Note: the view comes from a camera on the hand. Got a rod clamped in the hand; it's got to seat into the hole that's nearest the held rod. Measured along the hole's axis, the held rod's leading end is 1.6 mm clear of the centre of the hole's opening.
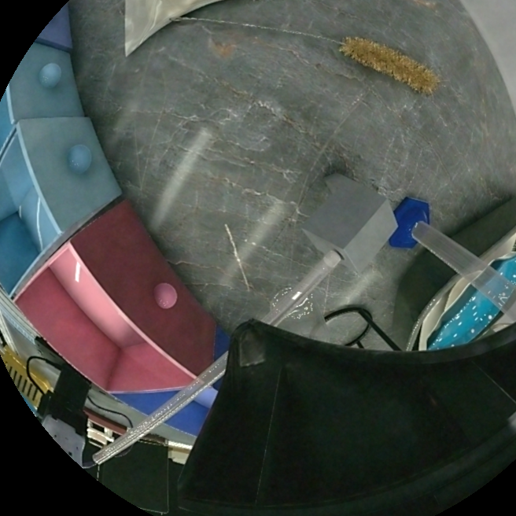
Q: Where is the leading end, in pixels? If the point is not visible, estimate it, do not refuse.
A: x=335, y=255
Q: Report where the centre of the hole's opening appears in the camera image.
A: x=337, y=253
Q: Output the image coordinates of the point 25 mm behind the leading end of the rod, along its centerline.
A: x=302, y=290
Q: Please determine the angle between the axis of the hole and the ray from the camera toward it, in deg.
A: 77°
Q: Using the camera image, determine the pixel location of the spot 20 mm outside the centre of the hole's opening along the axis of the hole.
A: x=310, y=281
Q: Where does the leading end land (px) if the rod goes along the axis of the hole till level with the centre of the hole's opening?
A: x=337, y=253
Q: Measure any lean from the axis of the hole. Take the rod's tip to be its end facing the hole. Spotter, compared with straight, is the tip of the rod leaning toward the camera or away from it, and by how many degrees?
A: Away from the camera, 12°
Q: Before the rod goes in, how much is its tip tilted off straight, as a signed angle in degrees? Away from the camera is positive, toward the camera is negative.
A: +12°
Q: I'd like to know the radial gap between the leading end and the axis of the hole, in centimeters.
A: 0.04 cm
